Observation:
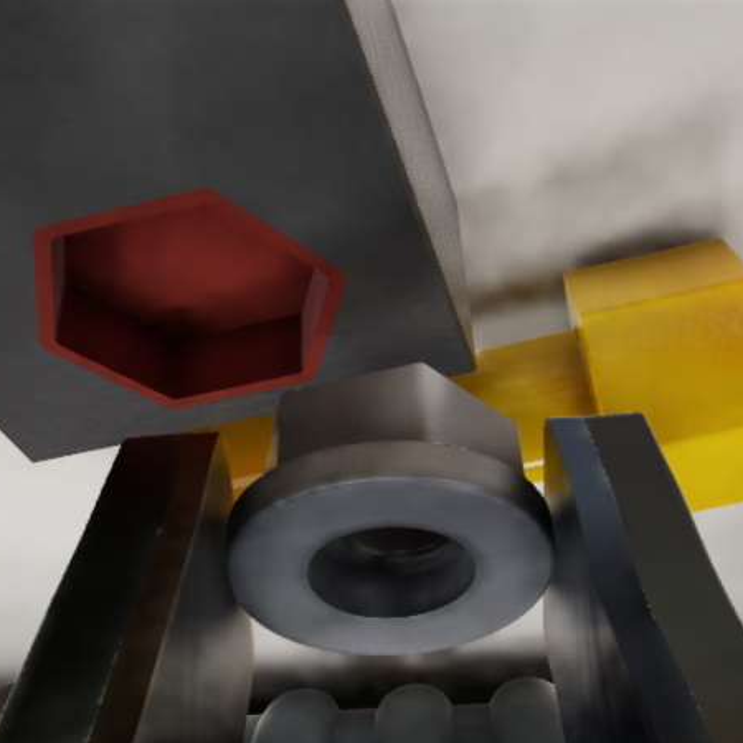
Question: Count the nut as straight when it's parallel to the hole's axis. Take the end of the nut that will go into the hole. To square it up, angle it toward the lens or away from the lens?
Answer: Toward the lens

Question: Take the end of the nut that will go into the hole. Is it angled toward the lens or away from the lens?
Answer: Away from the lens

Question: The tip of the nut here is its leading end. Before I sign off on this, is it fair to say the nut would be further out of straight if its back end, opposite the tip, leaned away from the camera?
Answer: No

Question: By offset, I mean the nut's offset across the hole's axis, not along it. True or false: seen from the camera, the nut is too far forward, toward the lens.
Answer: False

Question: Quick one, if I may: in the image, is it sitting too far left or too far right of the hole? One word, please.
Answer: right
